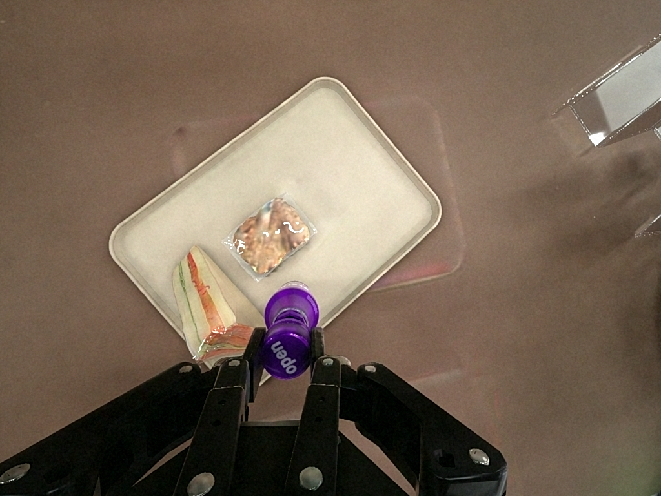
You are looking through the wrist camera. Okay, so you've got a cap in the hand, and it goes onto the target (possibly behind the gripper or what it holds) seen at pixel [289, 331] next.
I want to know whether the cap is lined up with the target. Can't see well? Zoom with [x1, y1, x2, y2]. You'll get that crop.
[250, 290, 350, 390]
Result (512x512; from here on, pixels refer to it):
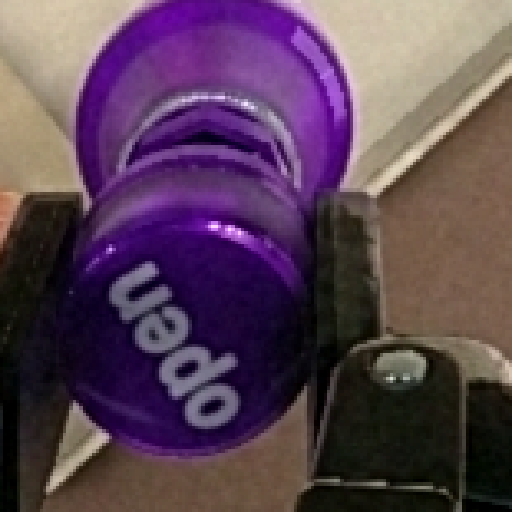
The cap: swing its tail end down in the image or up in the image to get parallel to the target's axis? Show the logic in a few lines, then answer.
Leading end at x=200, y=263
10 mm back along its center line: x=192, y=306
If it were straight, that would be at x=196, y=288
The difference has a component of 18.3 px down in the image
At about 9.28 px/mm, that's 18.3 / 9.28 = 2.0 mm
Its tail end leans asin(2.0 / 10) = 12° that way, so its leading end points up in the image
=> Up
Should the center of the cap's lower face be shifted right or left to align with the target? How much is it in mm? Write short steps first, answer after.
Leading end at x=200, y=263, target at x=204, y=212
Gap along the axis ≈ 17.6 mm
Pushed straight on, it lands at x=205, y=225
Its miss has a component of 0.4 px right
Scale that way ≈ 7.76 px/mm
Offset = 0.4 / 7.76 = 0.1 mm
=> 0.1 mm left
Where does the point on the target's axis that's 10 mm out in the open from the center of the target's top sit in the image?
x=202, y=231
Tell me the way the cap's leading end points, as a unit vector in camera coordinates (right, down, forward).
[-0.07, -0.13, 0.99]
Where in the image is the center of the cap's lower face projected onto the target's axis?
x=199, y=248
